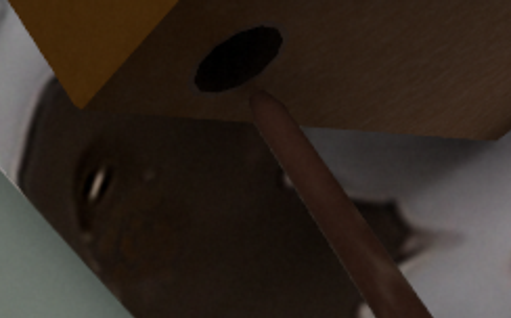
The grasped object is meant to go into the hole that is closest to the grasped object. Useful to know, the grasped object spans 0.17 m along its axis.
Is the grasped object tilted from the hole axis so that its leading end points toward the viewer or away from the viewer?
toward

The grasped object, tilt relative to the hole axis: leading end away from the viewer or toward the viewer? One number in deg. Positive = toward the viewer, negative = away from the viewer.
4

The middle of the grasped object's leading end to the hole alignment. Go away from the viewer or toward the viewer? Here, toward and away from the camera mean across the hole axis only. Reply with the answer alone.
toward

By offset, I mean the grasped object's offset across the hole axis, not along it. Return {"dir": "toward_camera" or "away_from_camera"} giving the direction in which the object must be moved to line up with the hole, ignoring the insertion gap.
{"dir": "toward_camera"}

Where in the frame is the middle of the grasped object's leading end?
[256, 95]

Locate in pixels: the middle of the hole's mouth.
[238, 60]

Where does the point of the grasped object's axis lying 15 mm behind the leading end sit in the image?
[348, 234]

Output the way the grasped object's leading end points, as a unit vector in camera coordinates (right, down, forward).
[-0.55, -0.83, 0.07]

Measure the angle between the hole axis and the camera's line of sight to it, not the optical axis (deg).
64 degrees

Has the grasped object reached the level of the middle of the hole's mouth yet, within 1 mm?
yes

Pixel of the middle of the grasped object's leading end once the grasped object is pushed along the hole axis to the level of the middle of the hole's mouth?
[251, 88]

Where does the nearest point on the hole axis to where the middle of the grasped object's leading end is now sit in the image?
[243, 67]

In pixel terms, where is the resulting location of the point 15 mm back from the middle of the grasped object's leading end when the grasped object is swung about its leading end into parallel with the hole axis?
[346, 231]

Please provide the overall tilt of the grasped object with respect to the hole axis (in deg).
4 degrees
